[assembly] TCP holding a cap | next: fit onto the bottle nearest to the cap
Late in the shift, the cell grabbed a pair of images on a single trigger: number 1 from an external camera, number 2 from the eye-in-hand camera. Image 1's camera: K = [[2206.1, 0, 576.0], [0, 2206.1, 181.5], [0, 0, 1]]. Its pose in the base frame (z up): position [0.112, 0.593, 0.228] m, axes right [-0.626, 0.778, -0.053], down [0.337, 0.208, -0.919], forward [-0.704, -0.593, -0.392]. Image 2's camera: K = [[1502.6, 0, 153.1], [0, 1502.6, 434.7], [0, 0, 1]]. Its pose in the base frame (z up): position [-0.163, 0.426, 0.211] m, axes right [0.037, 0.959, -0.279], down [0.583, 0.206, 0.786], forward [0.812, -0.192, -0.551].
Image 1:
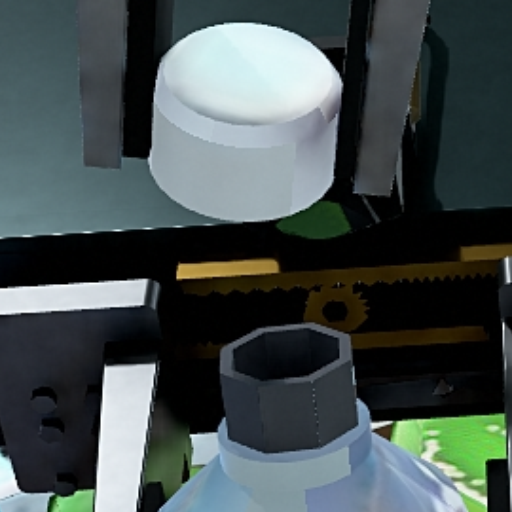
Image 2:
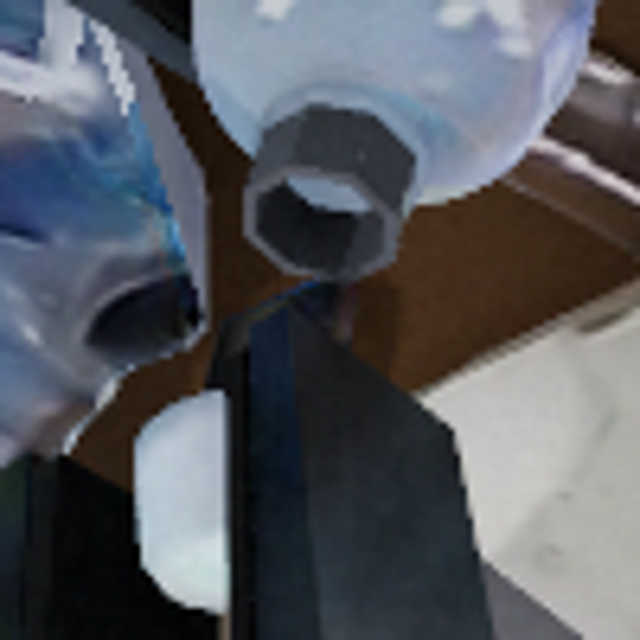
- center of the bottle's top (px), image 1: (285, 353)
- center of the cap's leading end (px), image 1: (243, 159)
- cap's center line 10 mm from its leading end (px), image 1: (247, 93)
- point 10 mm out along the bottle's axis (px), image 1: (276, 280)
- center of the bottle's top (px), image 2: (319, 227)
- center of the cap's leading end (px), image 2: (250, 445)
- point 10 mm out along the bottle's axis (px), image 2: (297, 299)
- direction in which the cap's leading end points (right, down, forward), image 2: [-0.06, -0.87, 0.50]
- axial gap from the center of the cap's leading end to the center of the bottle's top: 27 mm
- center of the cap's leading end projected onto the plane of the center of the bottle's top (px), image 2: (313, 243)
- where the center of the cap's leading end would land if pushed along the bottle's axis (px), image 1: (267, 360)
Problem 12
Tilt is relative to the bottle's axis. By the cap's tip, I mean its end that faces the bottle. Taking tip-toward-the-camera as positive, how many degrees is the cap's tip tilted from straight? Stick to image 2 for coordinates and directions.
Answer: 3 degrees
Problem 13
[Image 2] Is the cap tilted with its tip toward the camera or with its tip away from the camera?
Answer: It's tilted 3° with its tip toward the camera.
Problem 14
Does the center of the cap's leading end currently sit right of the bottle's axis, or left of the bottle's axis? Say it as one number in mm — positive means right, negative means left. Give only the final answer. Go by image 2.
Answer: 0
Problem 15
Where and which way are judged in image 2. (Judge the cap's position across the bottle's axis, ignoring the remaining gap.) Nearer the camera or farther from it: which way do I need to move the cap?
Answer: Nearer the camera.
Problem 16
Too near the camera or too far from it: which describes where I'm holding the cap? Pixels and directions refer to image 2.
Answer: Too far from it.
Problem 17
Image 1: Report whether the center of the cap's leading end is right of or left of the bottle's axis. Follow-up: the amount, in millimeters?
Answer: left, 2 mm
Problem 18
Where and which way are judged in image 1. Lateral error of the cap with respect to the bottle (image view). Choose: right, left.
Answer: Left
